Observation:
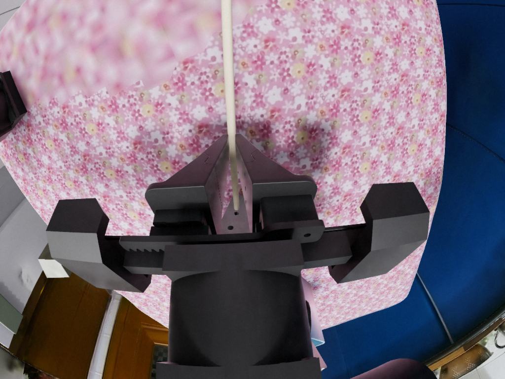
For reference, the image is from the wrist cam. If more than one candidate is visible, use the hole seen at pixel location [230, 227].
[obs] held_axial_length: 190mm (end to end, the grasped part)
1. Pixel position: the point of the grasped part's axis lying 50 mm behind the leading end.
(233, 156)
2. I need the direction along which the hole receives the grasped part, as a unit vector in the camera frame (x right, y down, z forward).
[0.02, 0.83, 0.56]
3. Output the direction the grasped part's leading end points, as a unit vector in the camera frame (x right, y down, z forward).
[0.01, 0.82, 0.57]
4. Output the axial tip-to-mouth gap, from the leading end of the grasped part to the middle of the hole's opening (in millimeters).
19.8 mm
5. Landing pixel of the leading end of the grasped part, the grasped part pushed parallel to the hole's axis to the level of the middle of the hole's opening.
(238, 225)
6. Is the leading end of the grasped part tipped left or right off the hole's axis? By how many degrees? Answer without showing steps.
0°
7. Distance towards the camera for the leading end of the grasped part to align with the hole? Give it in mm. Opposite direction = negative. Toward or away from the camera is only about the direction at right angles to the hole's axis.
1.7
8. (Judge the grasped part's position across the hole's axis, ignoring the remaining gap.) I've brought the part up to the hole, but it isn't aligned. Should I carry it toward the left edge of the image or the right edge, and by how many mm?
The left edge, 7.2 mm
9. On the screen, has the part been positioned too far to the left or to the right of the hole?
It has been positioned too far to the right.
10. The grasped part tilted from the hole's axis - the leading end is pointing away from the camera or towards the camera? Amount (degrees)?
Away, 1°
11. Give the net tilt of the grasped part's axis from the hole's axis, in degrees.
1°
